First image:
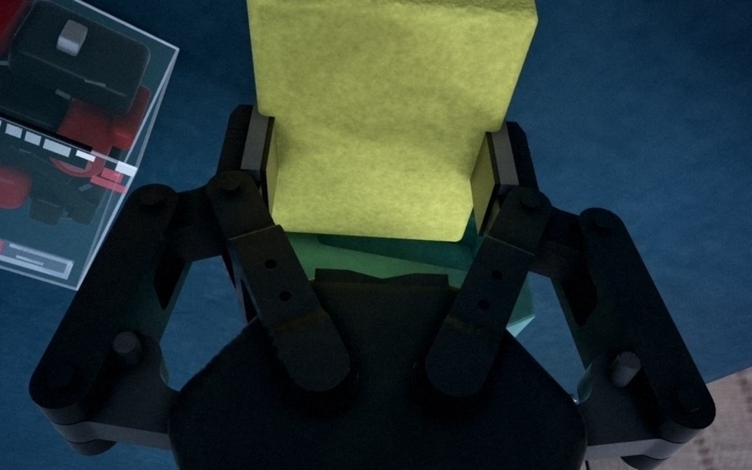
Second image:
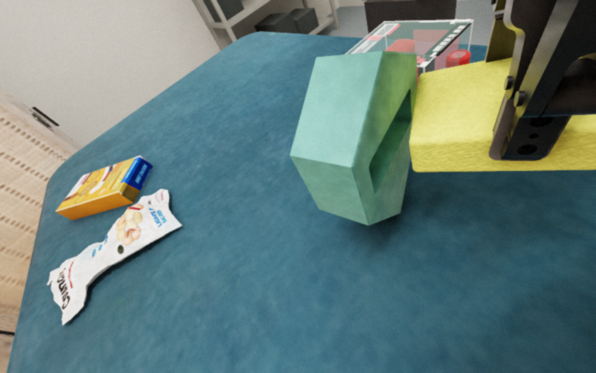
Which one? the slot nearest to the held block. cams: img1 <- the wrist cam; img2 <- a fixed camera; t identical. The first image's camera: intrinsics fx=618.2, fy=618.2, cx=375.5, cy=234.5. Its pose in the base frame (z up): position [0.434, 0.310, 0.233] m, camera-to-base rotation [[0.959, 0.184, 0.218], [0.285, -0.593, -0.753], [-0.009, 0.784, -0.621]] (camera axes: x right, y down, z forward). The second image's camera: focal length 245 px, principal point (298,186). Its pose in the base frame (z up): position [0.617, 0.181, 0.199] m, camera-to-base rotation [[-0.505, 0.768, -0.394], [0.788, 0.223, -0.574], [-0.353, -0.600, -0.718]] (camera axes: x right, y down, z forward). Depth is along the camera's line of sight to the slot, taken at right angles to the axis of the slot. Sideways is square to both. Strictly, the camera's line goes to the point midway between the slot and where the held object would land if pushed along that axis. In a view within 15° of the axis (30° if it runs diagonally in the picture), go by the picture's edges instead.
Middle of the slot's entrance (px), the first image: (408,231)
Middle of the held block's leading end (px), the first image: (367,210)
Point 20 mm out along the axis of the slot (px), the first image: (426,198)
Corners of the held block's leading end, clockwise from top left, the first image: (278,177), (456,188), (460,244), (271,232)
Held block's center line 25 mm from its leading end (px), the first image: (372,166)
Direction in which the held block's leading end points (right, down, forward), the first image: [-0.08, 0.56, 0.82]
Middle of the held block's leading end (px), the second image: (415,120)
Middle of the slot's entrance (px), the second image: (393,139)
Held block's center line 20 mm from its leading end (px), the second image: (451,116)
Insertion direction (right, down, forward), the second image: [-0.79, -0.22, 0.57]
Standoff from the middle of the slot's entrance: 8 mm
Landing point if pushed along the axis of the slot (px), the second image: (402,119)
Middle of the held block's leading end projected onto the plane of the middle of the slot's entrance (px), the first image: (361,223)
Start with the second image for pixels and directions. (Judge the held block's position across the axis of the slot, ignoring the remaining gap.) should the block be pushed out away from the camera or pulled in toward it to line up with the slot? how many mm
pulled in toward the camera, 14 mm
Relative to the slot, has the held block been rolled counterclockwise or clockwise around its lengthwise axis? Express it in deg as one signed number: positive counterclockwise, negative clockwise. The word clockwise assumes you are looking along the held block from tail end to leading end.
0.3
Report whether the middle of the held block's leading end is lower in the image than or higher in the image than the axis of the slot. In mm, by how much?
14 mm higher
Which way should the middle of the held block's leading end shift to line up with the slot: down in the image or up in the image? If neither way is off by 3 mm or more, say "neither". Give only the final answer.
Down
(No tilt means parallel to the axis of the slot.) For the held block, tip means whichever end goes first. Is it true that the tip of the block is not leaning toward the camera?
No
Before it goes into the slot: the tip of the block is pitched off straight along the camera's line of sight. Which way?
Toward the lens
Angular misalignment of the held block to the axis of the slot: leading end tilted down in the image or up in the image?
Down
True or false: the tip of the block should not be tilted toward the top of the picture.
False
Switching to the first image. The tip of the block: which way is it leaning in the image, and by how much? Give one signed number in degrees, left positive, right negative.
-9.7°
